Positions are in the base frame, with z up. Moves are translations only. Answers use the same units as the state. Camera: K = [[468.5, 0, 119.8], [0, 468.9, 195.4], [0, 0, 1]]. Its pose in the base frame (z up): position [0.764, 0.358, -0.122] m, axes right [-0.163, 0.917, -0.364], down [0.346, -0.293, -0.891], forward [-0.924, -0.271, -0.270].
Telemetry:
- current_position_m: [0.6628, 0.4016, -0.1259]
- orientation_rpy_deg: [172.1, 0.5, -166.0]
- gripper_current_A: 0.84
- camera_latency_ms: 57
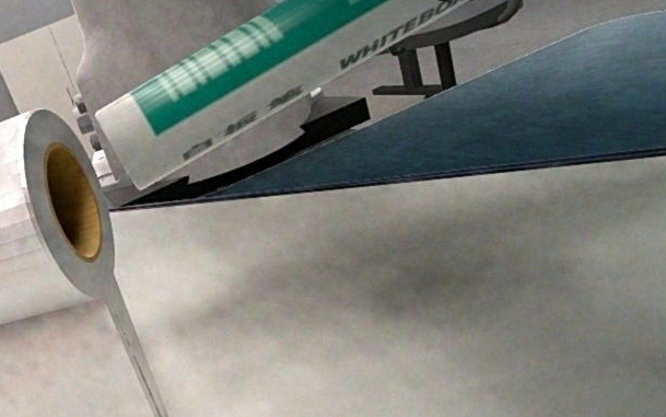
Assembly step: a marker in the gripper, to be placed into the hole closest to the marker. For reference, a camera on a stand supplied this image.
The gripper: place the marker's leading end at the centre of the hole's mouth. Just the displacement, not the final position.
[0.0116, -0.0071, -0.0035]
